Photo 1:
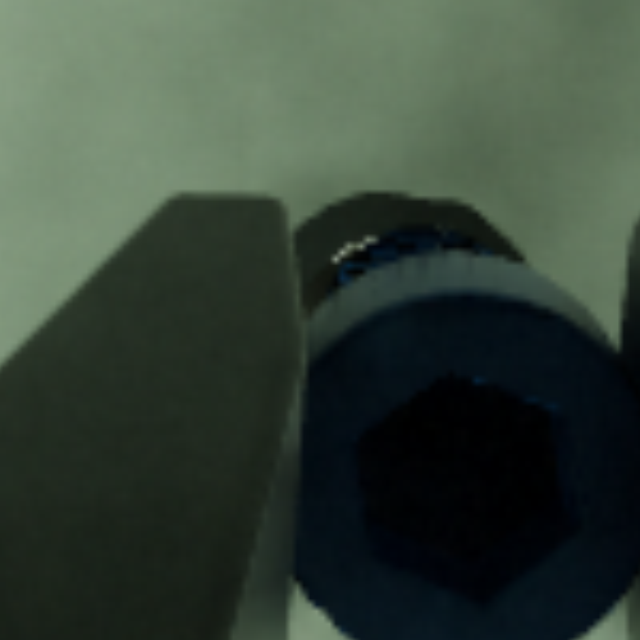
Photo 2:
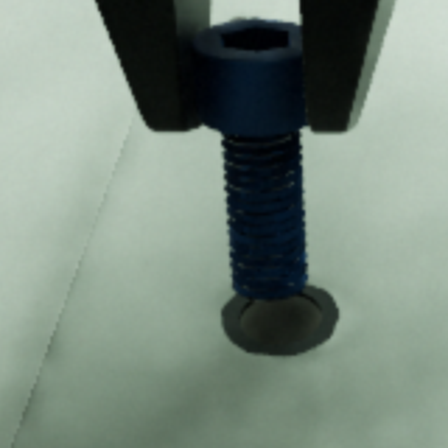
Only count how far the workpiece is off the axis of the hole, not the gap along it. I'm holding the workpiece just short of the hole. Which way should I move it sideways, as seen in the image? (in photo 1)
Left.
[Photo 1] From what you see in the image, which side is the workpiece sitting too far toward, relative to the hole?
The right
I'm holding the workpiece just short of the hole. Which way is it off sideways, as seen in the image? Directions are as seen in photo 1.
Right.
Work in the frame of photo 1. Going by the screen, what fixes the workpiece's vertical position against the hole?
Bring it lower
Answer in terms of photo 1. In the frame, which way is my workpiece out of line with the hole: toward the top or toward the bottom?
top
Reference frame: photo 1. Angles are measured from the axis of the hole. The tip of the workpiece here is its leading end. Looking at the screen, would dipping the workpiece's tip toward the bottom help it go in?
Yes
